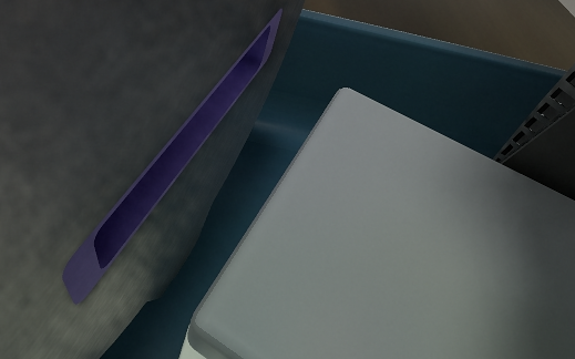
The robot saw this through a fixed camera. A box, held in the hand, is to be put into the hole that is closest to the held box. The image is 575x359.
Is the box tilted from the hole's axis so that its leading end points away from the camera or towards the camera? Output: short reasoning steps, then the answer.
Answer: If it were straight, the box would be seen about 88° from end-on
It's seen about 86° from end-on
Its rear end leans 88 - 86 = 2° towards the camera, so its leading end points away from the camera
=> away
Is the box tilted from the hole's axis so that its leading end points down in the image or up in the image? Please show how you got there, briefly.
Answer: Leading end at (275, 190)
50 mm back along its center line: (470, 305)
If it were straight, that would be at (472, 295)
The difference has a component of 9.8 px down in the image
At about 4.47 px/mm, that's 9.8 / 4.47 = 2.2 mm
Its rear end leans asin(2.2 / 50) = 3° that way, so its leading end points up in the image
=> up
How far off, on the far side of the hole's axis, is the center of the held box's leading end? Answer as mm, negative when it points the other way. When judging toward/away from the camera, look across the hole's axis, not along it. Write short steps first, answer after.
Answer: Leading end at (275, 190), hole at (200, 127)
Gap along the axis ≈ 24.0 mm
Pushed straight in, it lands at (192, 147)
Its miss has a component of 2.5 px away from the camera
Scale that way ≈ 1.02 px/mm
Offset = 2.5 / 1.02 = 2.5 mm
=> 2.5
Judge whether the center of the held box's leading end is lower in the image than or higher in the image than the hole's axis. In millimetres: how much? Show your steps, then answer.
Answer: Leading end at (275, 190), hole at (200, 127)
Gap along the axis ≈ 24.0 mm
Pushed straight in, it lands at (192, 147)
Its miss has a component of 21.3 px down in the image
Scale that way ≈ 3.87 px/mm
Offset = 21.3 / 3.87 = 5.5 mm
=> 5.5 mm lower
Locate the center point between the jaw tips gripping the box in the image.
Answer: (471, 343)
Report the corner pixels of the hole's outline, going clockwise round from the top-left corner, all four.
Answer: (272, 21), (260, 66), (101, 273), (91, 237)
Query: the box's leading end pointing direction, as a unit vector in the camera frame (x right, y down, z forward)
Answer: [-0.85, -0.48, 0.23]
